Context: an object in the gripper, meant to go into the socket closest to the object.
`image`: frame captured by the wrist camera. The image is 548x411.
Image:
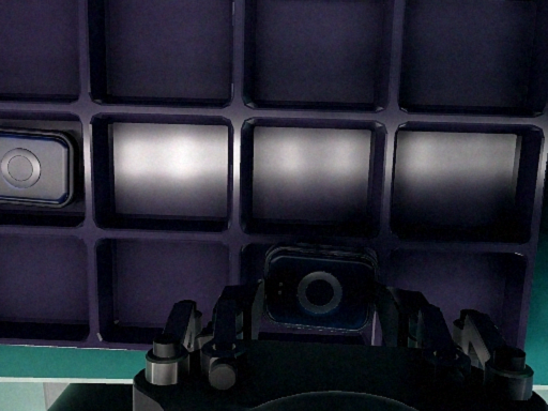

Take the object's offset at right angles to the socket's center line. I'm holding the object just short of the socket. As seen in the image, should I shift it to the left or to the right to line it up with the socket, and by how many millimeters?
To the left, 7 mm

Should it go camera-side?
No.

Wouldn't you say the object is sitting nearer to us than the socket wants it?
Yes

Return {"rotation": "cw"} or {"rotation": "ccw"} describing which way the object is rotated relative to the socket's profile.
{"rotation": "cw"}
